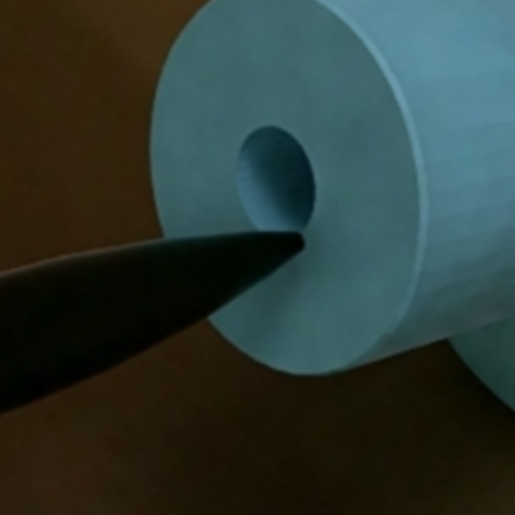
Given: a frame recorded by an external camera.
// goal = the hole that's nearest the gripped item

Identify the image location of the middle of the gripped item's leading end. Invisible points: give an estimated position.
(301, 240)
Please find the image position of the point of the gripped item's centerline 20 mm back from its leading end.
(130, 298)
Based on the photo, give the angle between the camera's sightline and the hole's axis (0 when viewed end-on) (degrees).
48 degrees
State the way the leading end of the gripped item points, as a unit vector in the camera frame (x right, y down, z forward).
[0.60, -0.25, 0.76]
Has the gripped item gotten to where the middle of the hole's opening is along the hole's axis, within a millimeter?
Yes
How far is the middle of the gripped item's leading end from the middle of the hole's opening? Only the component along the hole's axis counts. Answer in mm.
0 mm
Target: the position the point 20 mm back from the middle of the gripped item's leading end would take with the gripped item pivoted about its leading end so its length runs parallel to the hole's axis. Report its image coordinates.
(119, 282)
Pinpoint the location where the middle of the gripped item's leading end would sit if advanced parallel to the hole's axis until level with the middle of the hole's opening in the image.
(304, 239)
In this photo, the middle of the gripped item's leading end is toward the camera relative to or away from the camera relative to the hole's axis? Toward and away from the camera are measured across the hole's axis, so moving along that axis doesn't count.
Toward
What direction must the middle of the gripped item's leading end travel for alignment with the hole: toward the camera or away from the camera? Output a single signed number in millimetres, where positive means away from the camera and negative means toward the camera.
2
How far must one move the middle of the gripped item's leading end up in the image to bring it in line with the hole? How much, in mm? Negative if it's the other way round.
5
